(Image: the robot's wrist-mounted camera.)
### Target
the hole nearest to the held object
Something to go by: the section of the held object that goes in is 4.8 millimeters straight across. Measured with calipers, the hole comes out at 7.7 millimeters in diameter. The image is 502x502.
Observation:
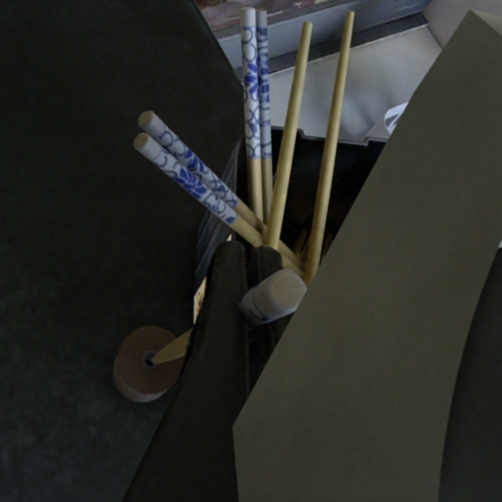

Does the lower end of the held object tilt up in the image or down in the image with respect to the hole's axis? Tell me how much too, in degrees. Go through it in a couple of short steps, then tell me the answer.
Lower end at (155, 360)
50 mm back along its center line: (164, 355)
If it were straight, that would be at (166, 344)
The difference has a component of 11.5 px down in the image
At about 2.15 px/mm, that's 11.5 / 2.15 = 5.3 mm
Its top leans asin(5.3 / 50) = 6° that way, so its lower end points up in the image
Final answer: Up, 6°

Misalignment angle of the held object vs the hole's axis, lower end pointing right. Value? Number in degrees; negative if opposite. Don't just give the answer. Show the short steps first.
Lower end at (155, 360)
50 mm back along its center line: (164, 355)
If it were straight, that would be at (166, 344)
The difference has a component of 2.1 px left
At about 2.15 px/mm, that's 2.1 / 2.15 = 1.0 mm
Its top leans asin(1.0 / 50) = 1° that way, so its lower end points right
Final answer: +1

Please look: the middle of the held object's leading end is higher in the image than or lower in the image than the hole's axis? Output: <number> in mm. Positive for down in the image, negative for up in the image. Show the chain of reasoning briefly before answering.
Lower end at (155, 360), hole at (151, 359)
Gap along the axis ≈ 3.1 mm
Pushed straight in, it lands at (154, 361)
Its miss has a component of 1.9 px down in the image
Scale that way ≈ 1.84 px/mm
Offset = 1.9 / 1.84 = 1.0 mm
Final answer: +1.0
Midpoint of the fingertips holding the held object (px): (243, 259)
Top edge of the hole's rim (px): (151, 352)
